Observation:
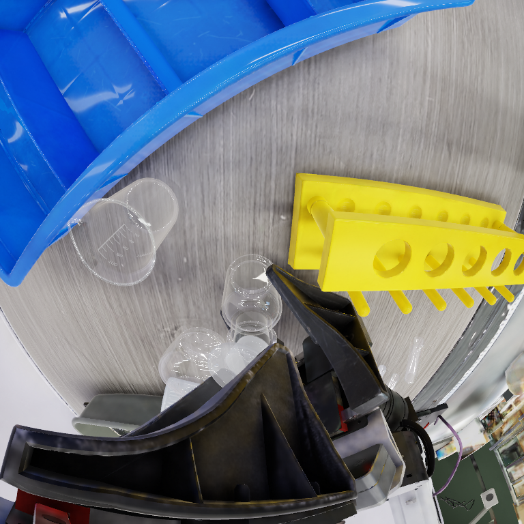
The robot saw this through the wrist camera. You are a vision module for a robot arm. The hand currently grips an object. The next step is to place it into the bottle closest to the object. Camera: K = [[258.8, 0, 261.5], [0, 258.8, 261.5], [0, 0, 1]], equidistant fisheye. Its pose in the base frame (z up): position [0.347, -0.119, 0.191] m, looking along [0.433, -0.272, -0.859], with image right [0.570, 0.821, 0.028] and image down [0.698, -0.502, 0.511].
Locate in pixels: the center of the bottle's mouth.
(251, 343)

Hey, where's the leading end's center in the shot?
(253, 350)

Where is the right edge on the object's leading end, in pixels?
(271, 353)

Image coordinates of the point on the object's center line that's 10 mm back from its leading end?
(247, 360)

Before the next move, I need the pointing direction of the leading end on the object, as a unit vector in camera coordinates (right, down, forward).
[0.31, -0.32, 0.89]

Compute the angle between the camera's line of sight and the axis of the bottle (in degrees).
49

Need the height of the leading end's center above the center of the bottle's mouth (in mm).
12.3

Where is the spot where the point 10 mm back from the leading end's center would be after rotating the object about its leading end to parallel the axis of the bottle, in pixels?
(253, 363)

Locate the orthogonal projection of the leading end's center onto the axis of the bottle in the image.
(251, 357)

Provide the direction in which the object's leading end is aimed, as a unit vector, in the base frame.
[0.34, 0.17, -0.92]

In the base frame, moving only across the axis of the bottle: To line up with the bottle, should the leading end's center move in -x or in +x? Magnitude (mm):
5.4 mm +x

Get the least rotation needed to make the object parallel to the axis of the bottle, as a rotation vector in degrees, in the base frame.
[-10, 20, 0]

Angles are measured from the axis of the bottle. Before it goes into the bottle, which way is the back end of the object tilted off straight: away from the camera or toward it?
The back end is tilted 11° toward the camera.

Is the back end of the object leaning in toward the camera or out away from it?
toward

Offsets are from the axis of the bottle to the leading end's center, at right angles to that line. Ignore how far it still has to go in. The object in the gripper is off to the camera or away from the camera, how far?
To the camera, 7.6 mm.

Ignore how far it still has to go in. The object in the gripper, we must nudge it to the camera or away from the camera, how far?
Away from the camera, 7.6 mm.

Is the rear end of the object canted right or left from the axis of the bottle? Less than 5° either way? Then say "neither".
left

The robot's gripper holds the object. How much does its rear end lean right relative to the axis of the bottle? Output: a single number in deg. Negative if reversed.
-20

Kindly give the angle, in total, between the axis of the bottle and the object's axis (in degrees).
22
